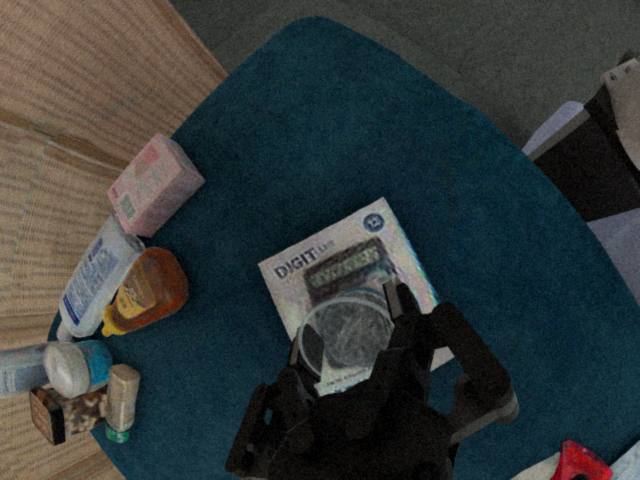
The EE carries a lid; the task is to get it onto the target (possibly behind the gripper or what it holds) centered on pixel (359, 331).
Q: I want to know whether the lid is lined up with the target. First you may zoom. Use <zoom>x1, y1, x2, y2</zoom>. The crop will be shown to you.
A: <zoom>270, 260, 420, 410</zoom>
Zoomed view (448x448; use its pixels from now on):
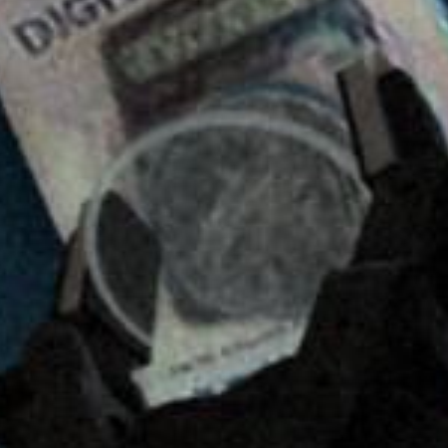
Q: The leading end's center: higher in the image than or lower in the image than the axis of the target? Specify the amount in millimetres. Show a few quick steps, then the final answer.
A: Leading end at (241, 238), target at (266, 212)
Gap along the axis ≈ 31.7 mm
Pushed straight on, it lands at (249, 207)
Its miss has a component of 4.4 px toward the top of the picture
Scale that way ≈ 4.23 px/mm
Offset = 4.4 / 4.23 = 1.0 mm
=> higher, 1.0 mm
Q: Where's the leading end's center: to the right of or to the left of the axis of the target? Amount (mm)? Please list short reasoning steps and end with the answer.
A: Leading end at (241, 238), target at (266, 212)
Gap along the axis ≈ 31.7 mm
Pushed straight on, it lands at (249, 207)
Its miss has a component of 17.0 px left
Scale that way ≈ 4.36 px/mm
Offset = 17.0 / 4.36 = 3.9 mm
=> left, 3.9 mm
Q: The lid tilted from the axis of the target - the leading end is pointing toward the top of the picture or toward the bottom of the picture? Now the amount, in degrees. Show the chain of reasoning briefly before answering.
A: Leading end at (241, 238)
10 mm back along its center line: (234, 265)
If it were straight, that would be at (237, 250)
The difference has a component of 15.4 px toward the bottom of the picture
At about 5.18 px/mm, that's 15.4 / 5.18 = 3.0 mm
Its back end leans asin(3.0 / 10) = 17° that way, so its leading end points toward the top of the picture
=> up, 17 degrees
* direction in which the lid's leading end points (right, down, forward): [0.21, -0.20, 0.96]
